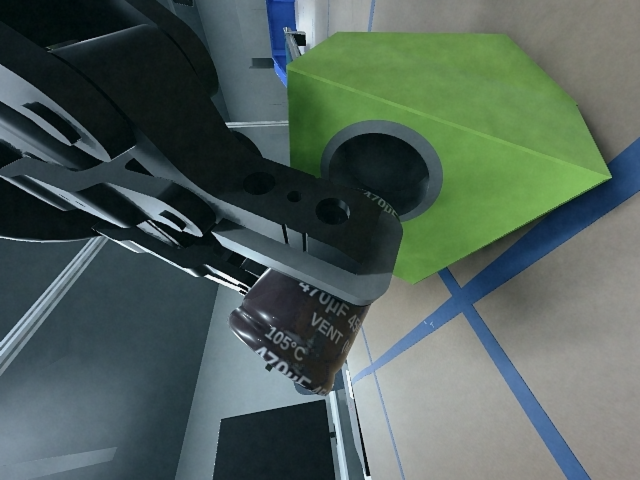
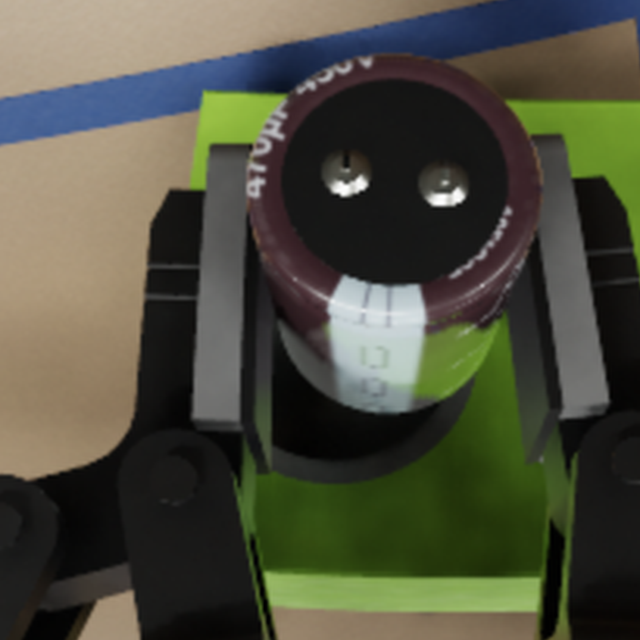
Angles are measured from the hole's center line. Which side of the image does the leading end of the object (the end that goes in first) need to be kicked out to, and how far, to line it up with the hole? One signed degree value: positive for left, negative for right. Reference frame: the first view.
6.7°
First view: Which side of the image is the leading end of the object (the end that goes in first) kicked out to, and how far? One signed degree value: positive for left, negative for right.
-6.7°
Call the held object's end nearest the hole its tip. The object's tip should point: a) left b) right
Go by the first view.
a
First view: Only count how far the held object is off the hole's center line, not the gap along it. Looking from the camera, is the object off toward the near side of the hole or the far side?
Far side
